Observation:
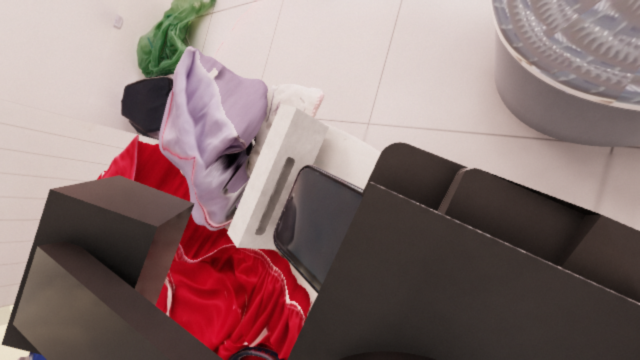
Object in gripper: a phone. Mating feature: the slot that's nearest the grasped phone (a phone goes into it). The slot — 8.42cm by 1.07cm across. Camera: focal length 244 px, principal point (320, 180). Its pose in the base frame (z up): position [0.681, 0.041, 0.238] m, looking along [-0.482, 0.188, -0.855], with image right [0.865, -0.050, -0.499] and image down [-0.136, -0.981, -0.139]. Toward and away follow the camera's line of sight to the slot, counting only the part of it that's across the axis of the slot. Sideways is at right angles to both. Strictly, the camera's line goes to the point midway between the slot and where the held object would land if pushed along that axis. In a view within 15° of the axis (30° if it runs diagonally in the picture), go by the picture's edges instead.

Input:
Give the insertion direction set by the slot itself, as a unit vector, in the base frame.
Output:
[-0.83, 0.50, -0.27]

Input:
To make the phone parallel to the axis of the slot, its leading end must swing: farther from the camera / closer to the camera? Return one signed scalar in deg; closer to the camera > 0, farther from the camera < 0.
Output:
0

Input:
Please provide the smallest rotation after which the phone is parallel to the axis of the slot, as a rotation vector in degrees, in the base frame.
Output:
[0, -1, 0]

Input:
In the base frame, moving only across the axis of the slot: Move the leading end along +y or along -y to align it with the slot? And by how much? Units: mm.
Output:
-y, 2 mm

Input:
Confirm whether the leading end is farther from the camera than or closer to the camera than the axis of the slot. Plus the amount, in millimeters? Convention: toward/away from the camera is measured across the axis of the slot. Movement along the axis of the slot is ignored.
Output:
Farther, 2 mm

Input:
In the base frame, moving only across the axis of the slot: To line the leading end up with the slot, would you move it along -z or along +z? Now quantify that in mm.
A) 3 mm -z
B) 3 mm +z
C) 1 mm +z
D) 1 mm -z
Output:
B

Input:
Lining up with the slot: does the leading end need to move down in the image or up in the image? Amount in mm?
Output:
Down, 4 mm

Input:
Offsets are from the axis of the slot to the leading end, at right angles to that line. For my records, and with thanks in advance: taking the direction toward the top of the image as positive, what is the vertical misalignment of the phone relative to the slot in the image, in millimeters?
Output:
+4 mm
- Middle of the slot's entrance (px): (275, 197)
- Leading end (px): (288, 201)
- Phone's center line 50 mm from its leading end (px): (321, 226)
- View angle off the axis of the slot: 37 degrees
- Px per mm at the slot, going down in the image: 1.0
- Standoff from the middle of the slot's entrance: 17 mm
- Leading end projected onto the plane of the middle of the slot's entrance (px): (279, 194)
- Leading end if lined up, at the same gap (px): (283, 204)
